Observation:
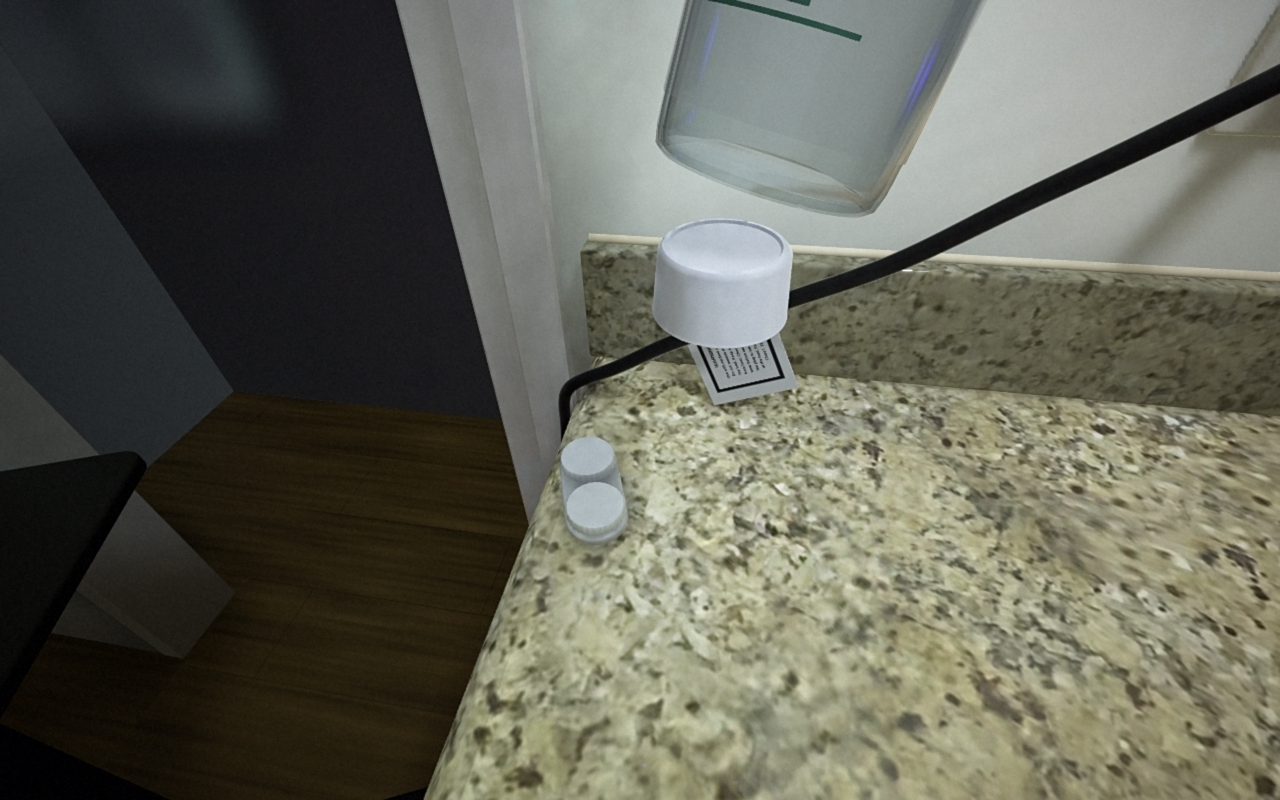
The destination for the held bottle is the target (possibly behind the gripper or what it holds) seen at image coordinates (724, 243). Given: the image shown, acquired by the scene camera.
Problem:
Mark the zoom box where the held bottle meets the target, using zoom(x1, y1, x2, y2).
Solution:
zoom(470, 0, 940, 470)
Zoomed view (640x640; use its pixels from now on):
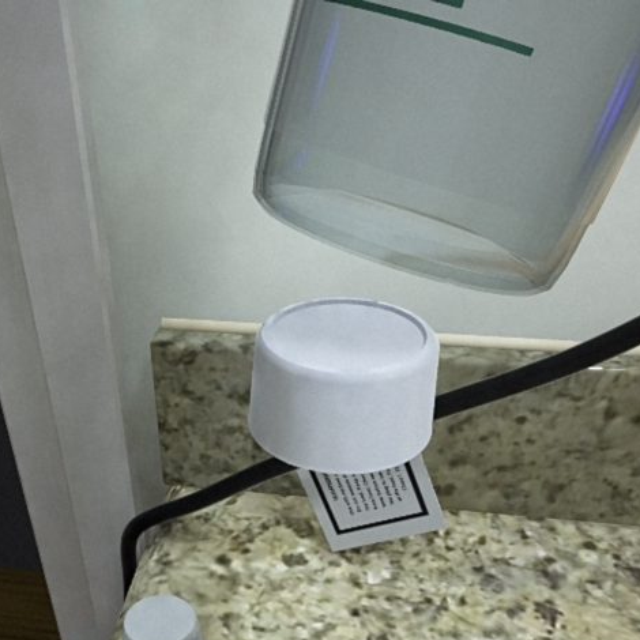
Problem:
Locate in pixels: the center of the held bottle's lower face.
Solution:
(398, 242)
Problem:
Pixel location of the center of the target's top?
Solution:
(347, 331)
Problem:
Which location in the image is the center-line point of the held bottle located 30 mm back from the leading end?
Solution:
(470, 44)
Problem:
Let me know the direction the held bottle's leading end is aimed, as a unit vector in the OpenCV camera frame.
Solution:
[-0.25, 0.81, 0.54]
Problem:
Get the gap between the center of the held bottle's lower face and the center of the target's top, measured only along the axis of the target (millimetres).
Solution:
14.4 mm
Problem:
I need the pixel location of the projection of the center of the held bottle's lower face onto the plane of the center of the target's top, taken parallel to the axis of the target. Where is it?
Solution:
(388, 320)
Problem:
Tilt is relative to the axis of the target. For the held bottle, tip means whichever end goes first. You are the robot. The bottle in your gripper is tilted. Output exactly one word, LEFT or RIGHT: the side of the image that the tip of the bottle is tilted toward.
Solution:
LEFT
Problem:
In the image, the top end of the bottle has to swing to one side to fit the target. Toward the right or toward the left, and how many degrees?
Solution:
Toward the left, 14°
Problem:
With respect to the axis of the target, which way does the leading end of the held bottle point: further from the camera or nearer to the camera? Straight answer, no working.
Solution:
nearer
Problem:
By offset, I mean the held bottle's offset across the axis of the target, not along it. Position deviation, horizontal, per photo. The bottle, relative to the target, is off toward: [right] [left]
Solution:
Right
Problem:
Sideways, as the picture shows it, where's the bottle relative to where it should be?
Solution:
Too far right
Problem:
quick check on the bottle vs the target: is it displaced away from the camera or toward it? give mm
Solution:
away from the camera, 6.0 mm
